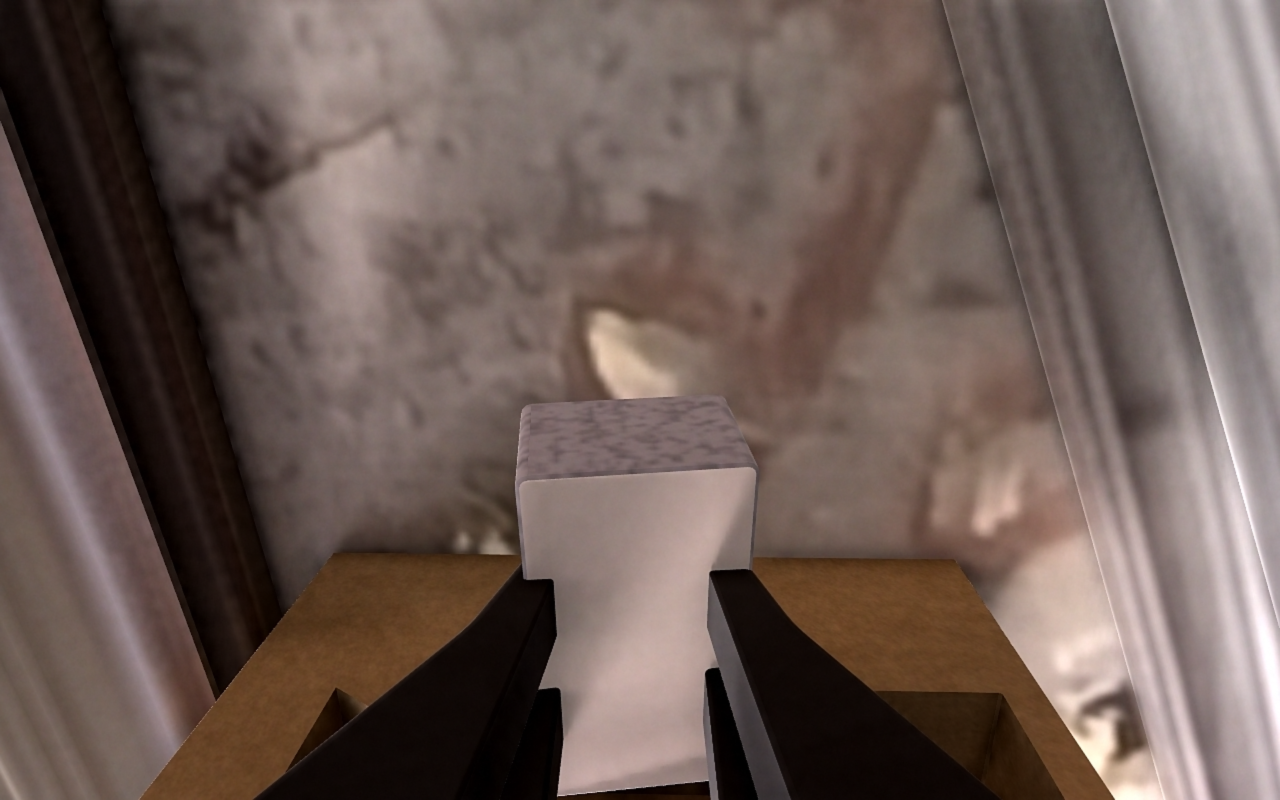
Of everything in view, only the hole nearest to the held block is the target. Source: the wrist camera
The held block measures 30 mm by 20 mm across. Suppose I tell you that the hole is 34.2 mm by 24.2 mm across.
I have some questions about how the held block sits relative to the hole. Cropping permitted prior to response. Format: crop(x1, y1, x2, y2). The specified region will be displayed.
crop(210, 100, 910, 800)
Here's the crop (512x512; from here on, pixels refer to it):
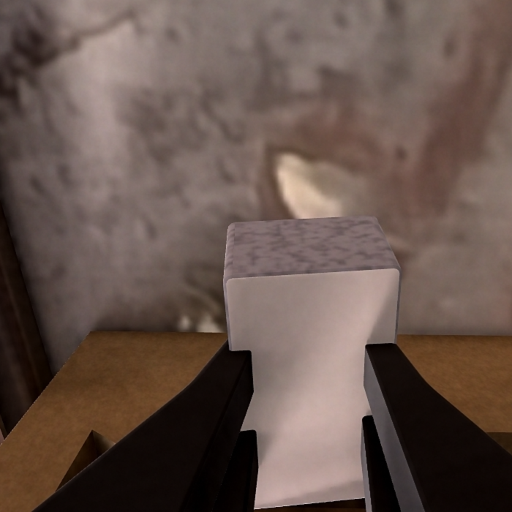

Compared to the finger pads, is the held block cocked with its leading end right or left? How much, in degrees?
0°

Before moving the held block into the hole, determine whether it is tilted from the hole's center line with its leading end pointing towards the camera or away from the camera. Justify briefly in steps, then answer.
Leading end at (310, 464)
50 mm back along its center line: (308, 279)
If it were straight, that would be at (307, 266)
The difference has a component of 11.4 px towards the camera
At about 2.3 px/mm, that's 11.4 / 2.3 = 5.0 mm
Its back end leans asin(5.0 / 50) = 6° that way, so its leading end points away from the camera
So: away

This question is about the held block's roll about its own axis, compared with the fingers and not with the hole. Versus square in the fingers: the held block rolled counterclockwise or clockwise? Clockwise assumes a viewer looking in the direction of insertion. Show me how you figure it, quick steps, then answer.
Across its leading end, its midline runs from (245, 470) to (374, 458)
Square in the fingers, that would run from (245, 464) to (376, 464)
So it's rolled about 6° counterclockwise
So: counterclockwise

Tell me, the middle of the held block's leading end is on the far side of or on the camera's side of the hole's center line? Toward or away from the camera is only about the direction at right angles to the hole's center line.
camera's side

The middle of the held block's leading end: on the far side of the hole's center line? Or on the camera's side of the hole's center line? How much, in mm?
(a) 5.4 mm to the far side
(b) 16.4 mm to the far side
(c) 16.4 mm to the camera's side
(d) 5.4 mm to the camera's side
d

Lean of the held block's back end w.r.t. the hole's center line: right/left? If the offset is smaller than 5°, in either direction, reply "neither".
neither

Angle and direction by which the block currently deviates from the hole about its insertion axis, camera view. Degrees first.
8° counterclockwise

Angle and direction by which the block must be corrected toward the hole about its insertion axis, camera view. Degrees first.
8° clockwise
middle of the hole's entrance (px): (309, 464)
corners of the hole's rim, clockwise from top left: (247, 427), (377, 430), (385, 509), (230, 505)
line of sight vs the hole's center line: 45°
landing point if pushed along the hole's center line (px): (311, 482)
